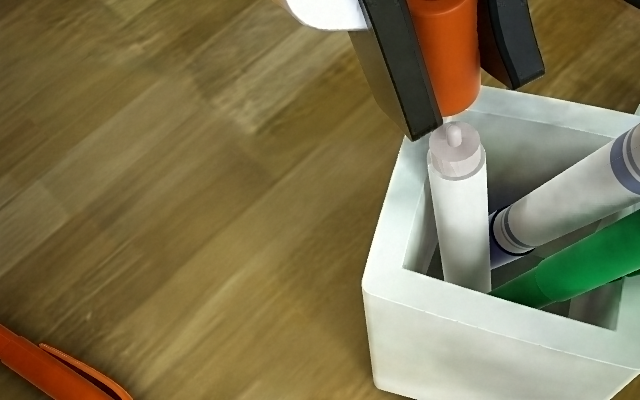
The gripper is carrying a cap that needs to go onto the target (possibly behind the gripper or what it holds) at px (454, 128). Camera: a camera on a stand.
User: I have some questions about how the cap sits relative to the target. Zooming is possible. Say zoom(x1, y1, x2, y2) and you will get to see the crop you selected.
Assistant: zoom(330, 0, 550, 220)
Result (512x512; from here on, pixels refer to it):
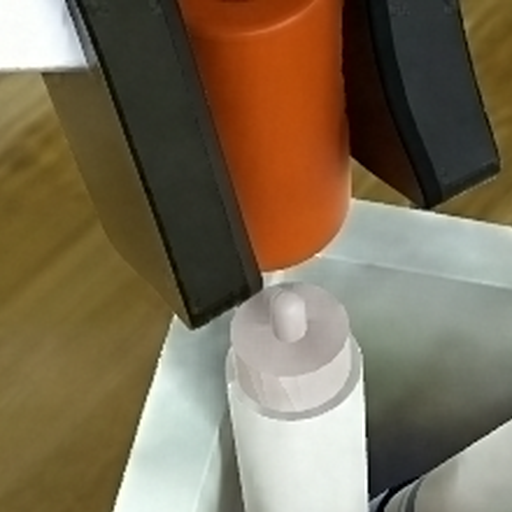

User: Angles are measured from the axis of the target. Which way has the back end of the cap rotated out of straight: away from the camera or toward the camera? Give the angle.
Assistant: Toward the camera, 4°

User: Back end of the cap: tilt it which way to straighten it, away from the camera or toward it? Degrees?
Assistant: Away from the camera, 4°

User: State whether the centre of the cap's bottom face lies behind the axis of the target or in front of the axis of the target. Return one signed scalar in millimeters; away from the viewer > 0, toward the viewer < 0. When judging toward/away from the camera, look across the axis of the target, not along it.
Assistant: 0

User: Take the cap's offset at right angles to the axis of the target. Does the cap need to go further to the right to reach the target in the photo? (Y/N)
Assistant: Y

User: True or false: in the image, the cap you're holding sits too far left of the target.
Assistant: True

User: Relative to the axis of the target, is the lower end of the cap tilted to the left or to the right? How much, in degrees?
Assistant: right, 5 degrees

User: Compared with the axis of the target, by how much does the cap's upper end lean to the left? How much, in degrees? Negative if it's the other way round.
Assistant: 5
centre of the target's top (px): (288, 298)
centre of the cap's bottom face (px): (262, 199)
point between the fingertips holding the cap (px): (296, 198)
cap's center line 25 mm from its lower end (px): (247, 23)
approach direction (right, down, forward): [0.11, 0.46, 0.88]
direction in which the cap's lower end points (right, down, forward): [0.20, 0.41, 0.89]
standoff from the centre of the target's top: 16 mm
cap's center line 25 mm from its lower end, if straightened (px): (276, 8)
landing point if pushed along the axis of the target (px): (255, 293)
